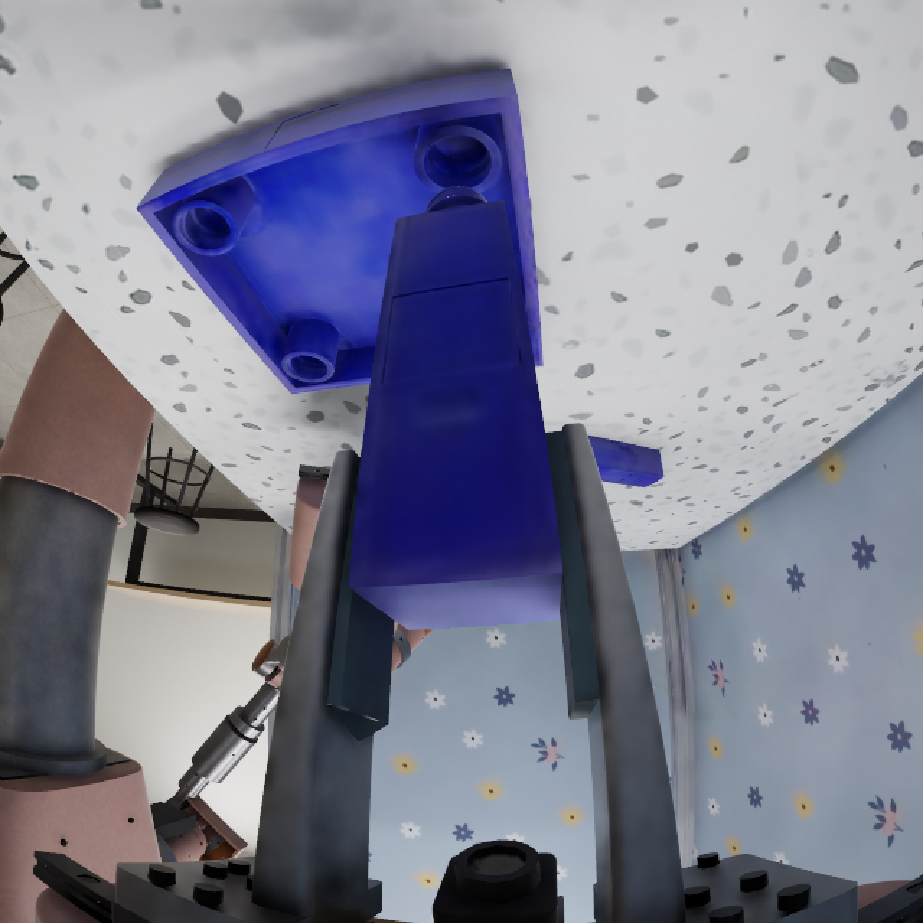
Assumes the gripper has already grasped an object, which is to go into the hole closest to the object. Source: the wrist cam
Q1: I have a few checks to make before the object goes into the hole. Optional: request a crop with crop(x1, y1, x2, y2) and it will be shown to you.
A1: crop(280, 90, 670, 480)
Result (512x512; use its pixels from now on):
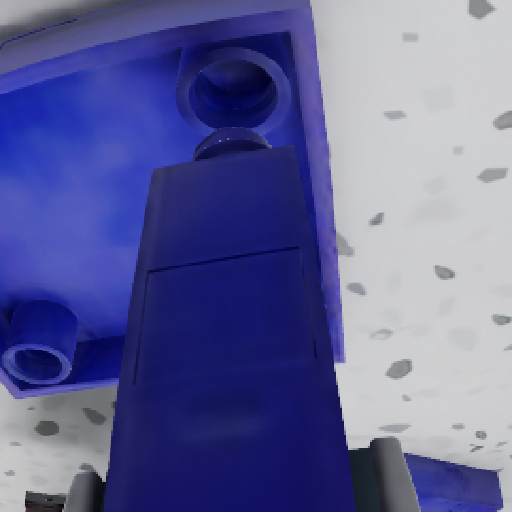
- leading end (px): (233, 160)
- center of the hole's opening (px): (233, 96)
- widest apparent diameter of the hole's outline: 90 px
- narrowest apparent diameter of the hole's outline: 73 px
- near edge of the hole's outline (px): (233, 58)
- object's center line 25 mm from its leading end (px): (235, 211)
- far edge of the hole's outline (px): (232, 132)
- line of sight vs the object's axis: 28 degrees
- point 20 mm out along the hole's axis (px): (232, 133)
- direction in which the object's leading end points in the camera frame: [-0.02, -0.85, 0.53]
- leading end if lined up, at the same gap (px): (231, 149)
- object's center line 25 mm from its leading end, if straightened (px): (232, 223)
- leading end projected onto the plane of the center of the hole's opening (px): (234, 107)

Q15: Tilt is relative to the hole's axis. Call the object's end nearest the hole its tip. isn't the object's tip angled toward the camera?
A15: no

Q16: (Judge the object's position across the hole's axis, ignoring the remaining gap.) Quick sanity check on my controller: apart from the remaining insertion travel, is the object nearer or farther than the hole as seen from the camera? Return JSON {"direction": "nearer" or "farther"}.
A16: {"direction": "farther"}

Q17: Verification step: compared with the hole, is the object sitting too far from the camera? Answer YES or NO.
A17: YES

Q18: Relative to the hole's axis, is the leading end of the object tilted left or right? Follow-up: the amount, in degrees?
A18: left, 1 degree

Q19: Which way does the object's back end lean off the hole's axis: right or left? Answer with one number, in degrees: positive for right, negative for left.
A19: 1
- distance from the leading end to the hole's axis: 3.6 mm
